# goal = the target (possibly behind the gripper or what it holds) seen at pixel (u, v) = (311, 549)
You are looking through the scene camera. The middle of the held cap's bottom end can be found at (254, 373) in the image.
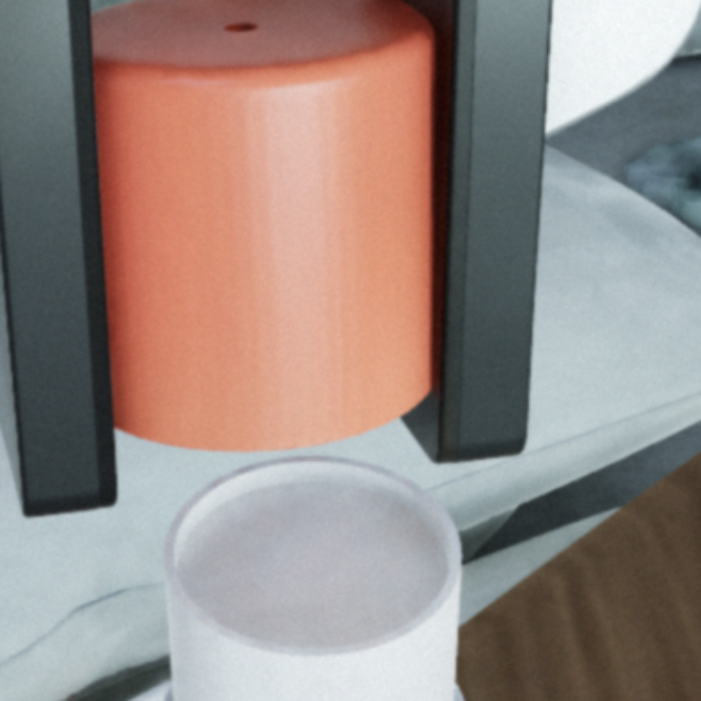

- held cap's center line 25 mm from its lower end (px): (241, 38)
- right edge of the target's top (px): (462, 547)
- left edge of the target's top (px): (162, 550)
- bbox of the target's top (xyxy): [164, 454, 461, 655]
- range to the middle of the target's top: 13.9 cm
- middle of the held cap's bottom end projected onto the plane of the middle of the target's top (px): (258, 521)
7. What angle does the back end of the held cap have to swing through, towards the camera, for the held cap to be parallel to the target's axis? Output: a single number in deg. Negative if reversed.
13
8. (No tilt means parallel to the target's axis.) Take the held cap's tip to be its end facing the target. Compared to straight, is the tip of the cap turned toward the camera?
Yes
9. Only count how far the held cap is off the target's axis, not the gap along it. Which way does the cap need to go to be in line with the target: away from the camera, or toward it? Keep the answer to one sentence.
It needs to go toward the camera.
